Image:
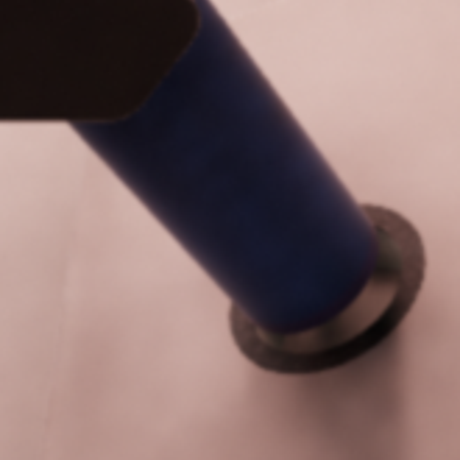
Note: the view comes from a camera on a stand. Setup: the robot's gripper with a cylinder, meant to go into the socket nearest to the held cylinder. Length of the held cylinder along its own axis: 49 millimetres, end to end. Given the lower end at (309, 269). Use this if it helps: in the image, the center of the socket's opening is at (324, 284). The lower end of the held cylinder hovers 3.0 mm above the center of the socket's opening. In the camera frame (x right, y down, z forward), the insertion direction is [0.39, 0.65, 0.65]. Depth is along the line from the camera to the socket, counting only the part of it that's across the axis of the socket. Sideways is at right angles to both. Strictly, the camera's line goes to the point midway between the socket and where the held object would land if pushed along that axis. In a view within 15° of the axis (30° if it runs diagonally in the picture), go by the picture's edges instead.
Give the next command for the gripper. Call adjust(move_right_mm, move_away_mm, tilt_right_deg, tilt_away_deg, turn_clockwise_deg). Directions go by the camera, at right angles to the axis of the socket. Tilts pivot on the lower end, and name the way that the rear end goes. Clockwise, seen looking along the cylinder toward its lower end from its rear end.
adjust(0.5, 0.1, 4, 1, 0)
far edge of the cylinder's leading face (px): (281, 226)
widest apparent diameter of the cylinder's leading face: 157 px
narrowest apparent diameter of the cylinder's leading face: 107 px
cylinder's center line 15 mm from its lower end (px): (235, 179)
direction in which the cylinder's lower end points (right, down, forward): [0.45, 0.60, 0.66]
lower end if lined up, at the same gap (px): (313, 266)
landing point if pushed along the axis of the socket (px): (321, 287)
